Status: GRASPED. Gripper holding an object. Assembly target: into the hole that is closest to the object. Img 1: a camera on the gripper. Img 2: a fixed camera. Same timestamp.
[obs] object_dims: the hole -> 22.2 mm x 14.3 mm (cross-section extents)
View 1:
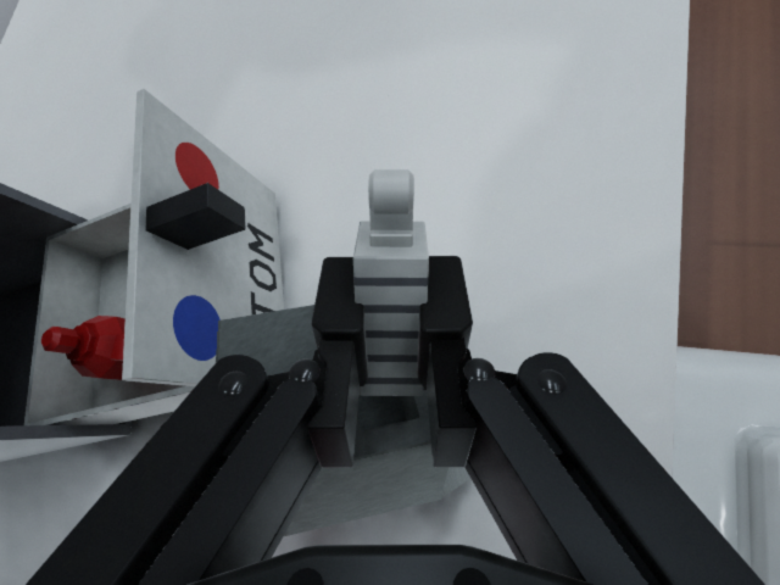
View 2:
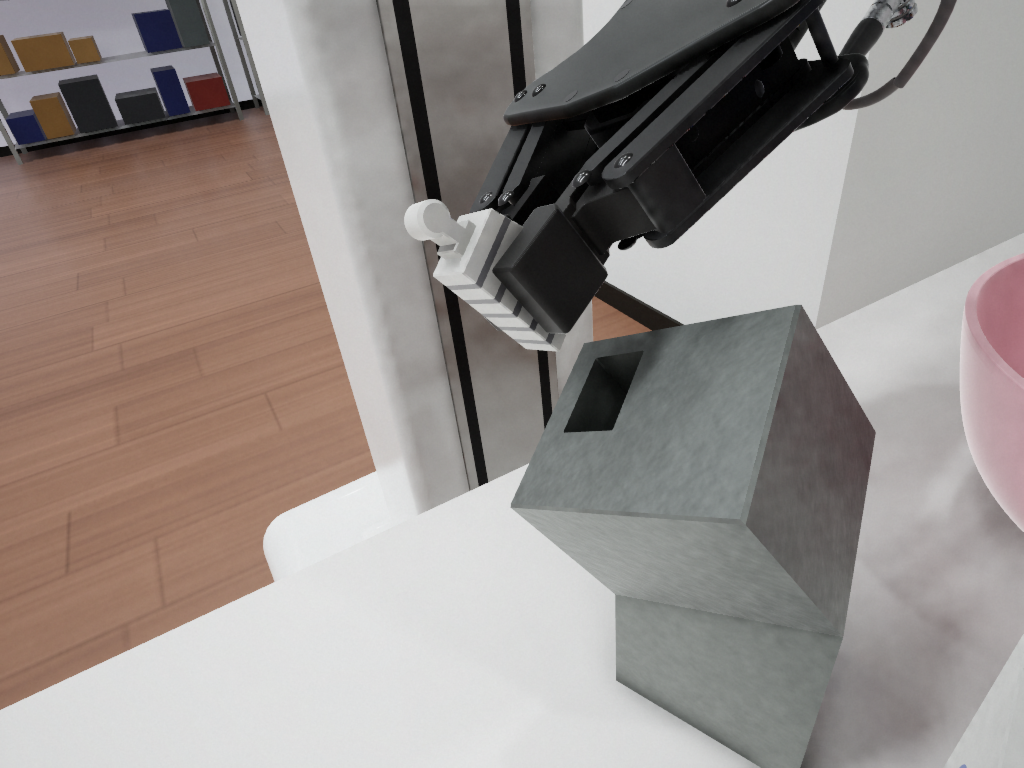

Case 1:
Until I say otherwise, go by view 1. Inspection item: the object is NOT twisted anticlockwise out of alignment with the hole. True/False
True
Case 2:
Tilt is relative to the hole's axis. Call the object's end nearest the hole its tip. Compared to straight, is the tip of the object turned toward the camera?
Yes
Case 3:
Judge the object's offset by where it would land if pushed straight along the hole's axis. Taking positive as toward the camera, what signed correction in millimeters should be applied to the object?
-6.8 mm
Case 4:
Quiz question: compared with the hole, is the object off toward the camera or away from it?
Toward it
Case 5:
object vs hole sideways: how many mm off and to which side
2.5 mm, right
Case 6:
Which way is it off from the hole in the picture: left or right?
Right
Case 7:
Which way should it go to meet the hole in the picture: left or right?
Left
